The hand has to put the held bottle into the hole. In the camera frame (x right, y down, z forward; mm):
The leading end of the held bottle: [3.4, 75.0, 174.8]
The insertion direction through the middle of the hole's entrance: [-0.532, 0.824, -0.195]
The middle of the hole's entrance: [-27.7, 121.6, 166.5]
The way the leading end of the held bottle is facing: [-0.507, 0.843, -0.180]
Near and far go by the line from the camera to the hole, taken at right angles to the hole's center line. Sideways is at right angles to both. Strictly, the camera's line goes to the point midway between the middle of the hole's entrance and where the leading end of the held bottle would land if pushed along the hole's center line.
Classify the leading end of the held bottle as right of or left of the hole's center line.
right

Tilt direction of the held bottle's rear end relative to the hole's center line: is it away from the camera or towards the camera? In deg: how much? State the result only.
1.3° towards

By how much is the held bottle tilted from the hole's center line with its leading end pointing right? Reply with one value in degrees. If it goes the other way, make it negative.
+1.5

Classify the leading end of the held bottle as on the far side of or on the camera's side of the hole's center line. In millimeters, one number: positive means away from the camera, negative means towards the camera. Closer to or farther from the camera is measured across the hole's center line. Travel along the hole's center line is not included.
-2.6
